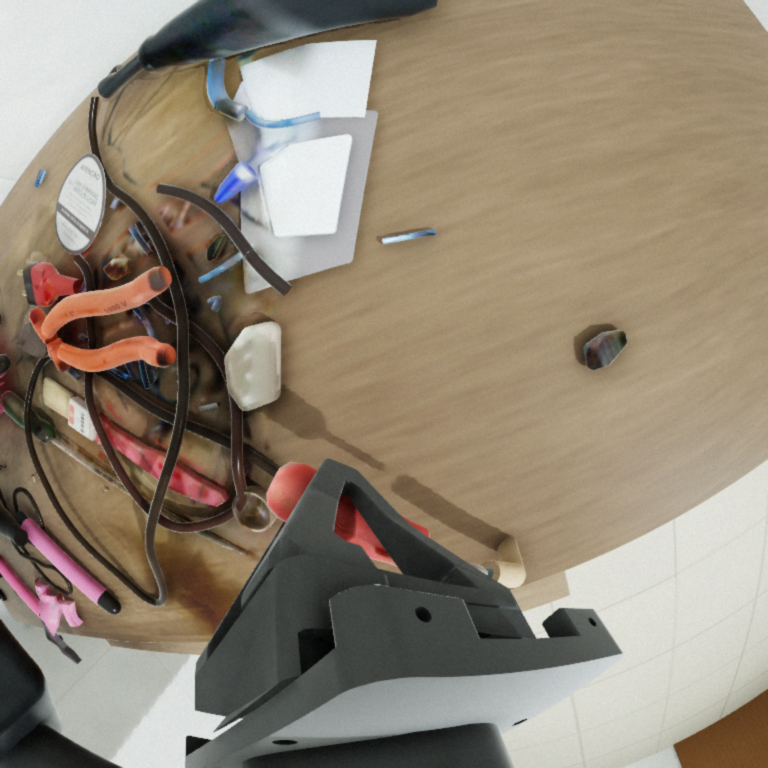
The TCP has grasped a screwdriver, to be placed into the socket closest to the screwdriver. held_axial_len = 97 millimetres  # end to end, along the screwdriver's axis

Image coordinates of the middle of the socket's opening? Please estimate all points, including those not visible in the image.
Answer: [488, 573]
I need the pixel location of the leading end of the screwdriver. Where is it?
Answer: [486, 573]
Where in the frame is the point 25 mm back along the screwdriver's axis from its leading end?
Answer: [439, 556]
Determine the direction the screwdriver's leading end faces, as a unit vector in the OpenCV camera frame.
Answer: [0.86, 0.48, 0.16]
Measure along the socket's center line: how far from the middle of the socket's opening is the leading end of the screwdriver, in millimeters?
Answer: 5.6 mm
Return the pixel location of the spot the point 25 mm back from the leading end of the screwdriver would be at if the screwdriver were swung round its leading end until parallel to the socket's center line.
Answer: [451, 570]
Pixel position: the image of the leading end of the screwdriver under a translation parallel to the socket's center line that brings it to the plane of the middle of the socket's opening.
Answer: [493, 574]
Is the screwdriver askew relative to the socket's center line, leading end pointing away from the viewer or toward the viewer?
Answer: Toward
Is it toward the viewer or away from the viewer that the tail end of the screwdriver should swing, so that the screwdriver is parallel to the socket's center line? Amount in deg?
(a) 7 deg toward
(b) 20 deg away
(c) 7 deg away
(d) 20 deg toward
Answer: d
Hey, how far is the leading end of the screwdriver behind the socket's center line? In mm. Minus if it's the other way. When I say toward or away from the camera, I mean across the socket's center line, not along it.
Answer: -2.8
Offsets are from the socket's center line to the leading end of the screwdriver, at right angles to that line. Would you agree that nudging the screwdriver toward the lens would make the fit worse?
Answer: Yes
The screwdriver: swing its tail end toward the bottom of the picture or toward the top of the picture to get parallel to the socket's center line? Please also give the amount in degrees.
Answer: 12 deg down
